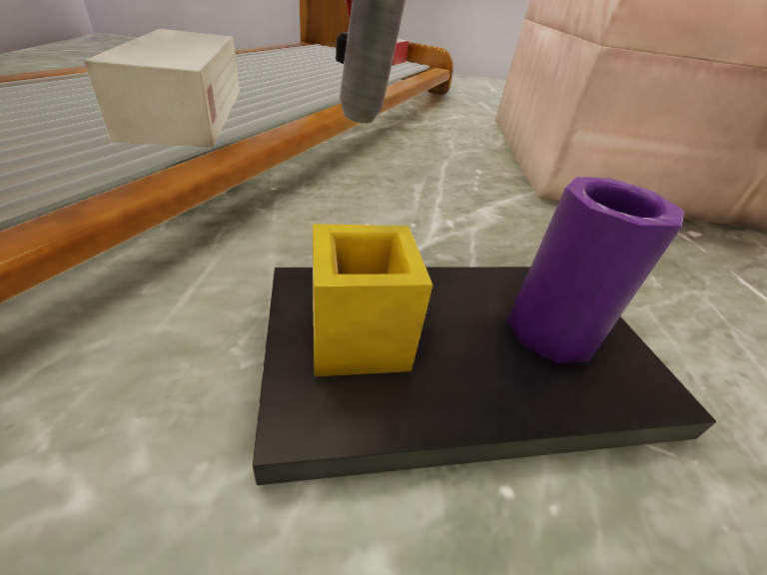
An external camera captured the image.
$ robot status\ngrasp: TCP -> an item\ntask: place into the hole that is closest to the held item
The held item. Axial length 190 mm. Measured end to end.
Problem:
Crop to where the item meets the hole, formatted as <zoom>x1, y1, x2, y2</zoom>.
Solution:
<zoom>160, 0, 560, 400</zoom>
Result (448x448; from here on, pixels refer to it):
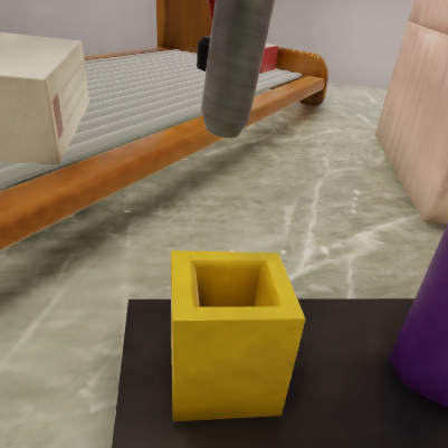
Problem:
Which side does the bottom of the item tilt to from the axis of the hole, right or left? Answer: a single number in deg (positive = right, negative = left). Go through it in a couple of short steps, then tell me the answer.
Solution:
Bottom at (222, 131)
10 mm back along its center line: (233, 65)
If it were straight, that would be at (226, 62)
The difference has a component of 7.5 px right
At about 6.64 px/mm, that's 7.5 / 6.64 = 1.1 mm
Its top leans asin(1.1 / 10) = 6° that way, so its bottom points left
So: -6
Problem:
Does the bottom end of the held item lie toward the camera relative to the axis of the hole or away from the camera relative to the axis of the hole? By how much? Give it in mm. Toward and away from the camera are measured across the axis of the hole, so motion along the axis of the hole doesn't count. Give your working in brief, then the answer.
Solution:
Bottom at (222, 131), hole at (232, 281)
Gap along the axis ≈ 30.4 mm
Pushed straight in, it lands at (212, 283)
Its miss has a component of 3.5 px toward the camera
Scale that way ≈ 2.61 px/mm
Offset = 3.5 / 2.61 = 1.3 mm
So: 1.3 mm toward
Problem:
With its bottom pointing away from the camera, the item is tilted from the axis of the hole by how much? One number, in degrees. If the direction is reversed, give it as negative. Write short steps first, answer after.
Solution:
If it were straight, the item would be seen about 75° from end-on
It's seen about 69° from end-on
Its top leans 75 - 69 = 6° toward the camera, so its bottom points away from the camera
So: +6
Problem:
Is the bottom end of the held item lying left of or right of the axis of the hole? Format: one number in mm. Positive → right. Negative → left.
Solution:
-4.3
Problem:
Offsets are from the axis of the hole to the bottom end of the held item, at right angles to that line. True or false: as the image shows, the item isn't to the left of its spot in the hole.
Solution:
False
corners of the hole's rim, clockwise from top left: (191, 260), (264, 261), (279, 304), (195, 305)
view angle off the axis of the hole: 57°
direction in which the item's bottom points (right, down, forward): [-0.22, 0.69, 0.69]
